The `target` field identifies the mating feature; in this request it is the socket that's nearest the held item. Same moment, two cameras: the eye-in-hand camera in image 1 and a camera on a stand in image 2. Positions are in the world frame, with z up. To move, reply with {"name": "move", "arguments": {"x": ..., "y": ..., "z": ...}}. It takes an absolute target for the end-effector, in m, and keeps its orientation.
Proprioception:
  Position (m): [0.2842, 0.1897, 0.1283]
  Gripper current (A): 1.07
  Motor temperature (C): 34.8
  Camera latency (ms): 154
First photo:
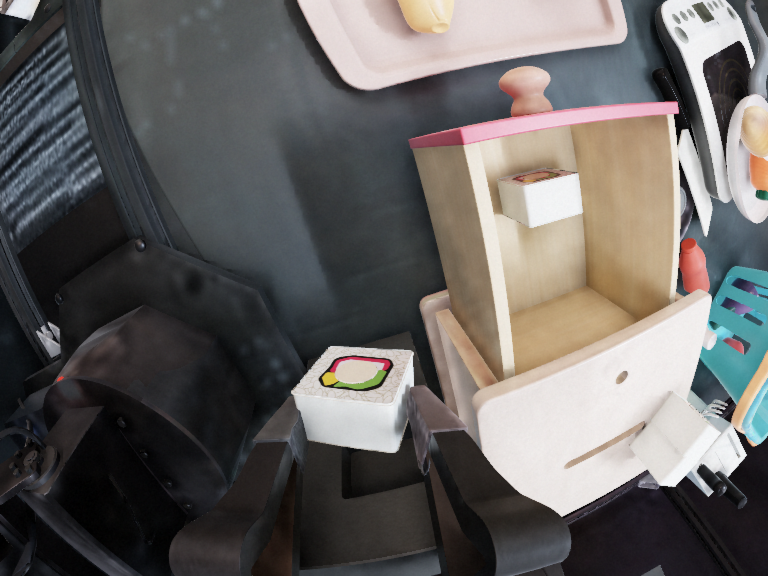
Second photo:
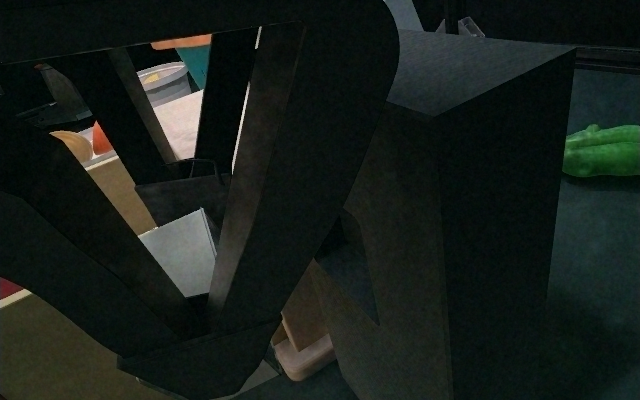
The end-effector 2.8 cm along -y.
{"name": "move", "arguments": {"x": 0.2842, "y": 0.1617, "z": 0.1283}}
